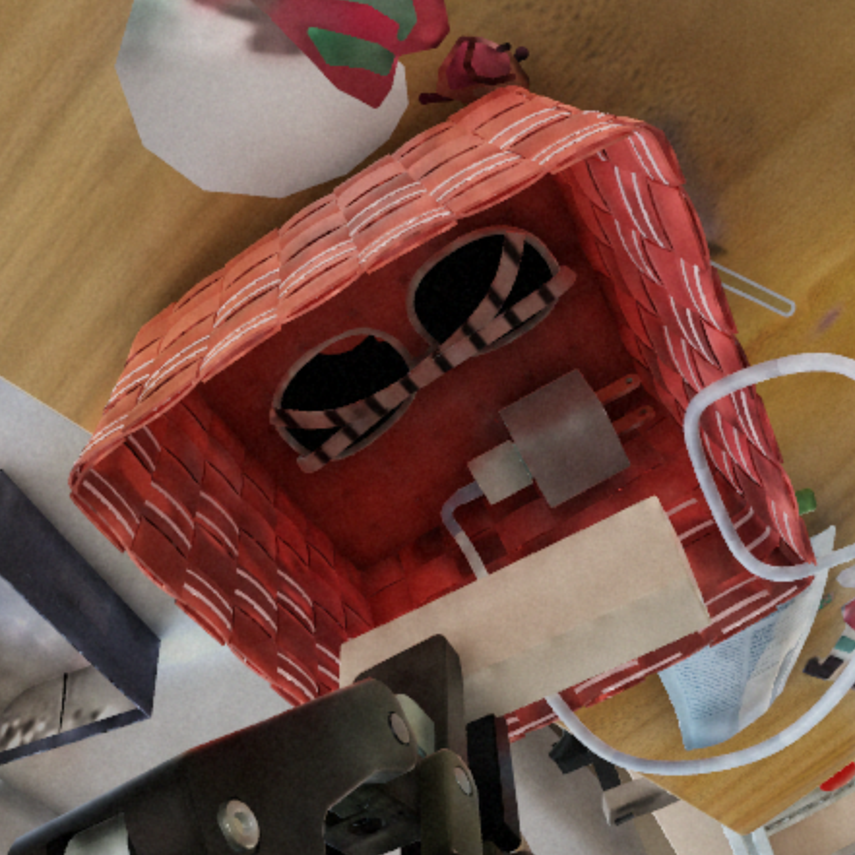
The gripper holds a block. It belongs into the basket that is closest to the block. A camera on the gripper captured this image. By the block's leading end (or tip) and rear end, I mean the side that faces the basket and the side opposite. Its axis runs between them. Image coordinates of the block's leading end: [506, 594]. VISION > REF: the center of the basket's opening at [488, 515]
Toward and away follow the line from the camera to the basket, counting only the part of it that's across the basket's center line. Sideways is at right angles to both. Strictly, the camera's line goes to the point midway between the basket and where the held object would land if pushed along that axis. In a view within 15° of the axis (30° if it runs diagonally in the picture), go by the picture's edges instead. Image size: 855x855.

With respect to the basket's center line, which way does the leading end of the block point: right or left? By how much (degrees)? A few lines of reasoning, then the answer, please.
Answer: Leading end at [506, 594]
20 mm back along its center line: [518, 664]
If it were straight, that would be at [531, 660]
The difference has a component of 13.6 px left
At about 5.12 px/mm, that's 13.6 / 5.12 = 2.7 mm
Its rear end leans asin(2.7 / 20) = 8° that way, so its leading end points right
So: right, 8°
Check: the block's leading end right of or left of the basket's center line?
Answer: left
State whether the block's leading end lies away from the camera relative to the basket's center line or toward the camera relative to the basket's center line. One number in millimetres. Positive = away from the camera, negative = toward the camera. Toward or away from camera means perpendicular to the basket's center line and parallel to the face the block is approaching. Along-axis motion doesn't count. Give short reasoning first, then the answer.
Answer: Leading end at [506, 594], basket at [488, 515]
Gap along the axis ≈ 16.2 mm
Pushed straight in, it lands at [488, 547]
Its miss has a component of 30.3 px away from the camera
Scale that way ≈ 3.49 px/mm
Offset = 30.3 / 3.49 = 8.7 mm
So: 8.7
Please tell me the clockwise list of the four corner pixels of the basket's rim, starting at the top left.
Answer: [70, 458], [630, 117], [798, 562], [388, 776]
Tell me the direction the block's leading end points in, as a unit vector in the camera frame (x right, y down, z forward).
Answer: [-0.01, -0.65, 0.76]
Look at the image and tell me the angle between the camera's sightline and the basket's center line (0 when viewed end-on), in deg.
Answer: 39°
